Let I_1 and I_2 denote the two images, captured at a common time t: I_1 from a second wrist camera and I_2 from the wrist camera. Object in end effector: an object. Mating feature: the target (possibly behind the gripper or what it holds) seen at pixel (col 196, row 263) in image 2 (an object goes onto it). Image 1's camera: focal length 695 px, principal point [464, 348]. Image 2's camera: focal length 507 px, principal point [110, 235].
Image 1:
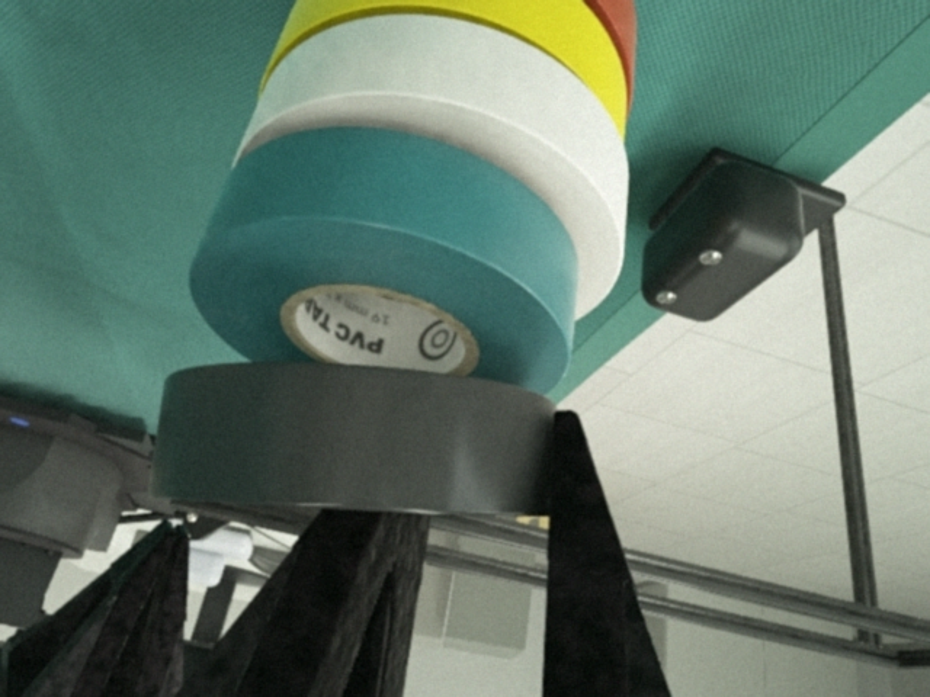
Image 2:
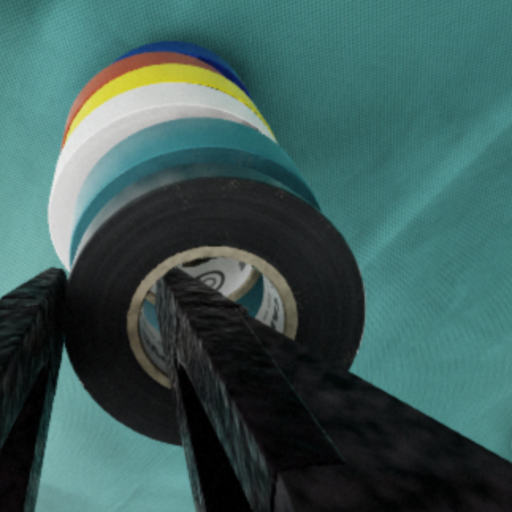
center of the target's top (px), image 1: [379, 341]
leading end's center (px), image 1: [368, 397]
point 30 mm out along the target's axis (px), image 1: [340, 498]
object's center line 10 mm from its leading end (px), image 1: [363, 454]
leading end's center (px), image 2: [200, 291]
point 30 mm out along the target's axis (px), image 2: [214, 343]
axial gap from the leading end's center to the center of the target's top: 12 mm
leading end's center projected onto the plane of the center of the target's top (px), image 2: [194, 264]
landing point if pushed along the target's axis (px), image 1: [382, 341]

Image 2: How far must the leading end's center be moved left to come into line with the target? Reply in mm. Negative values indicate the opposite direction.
0

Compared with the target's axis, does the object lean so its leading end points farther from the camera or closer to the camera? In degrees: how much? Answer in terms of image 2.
17 degrees farther

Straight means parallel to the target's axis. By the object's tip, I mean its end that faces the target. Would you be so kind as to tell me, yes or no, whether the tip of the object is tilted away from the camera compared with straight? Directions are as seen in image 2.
Yes
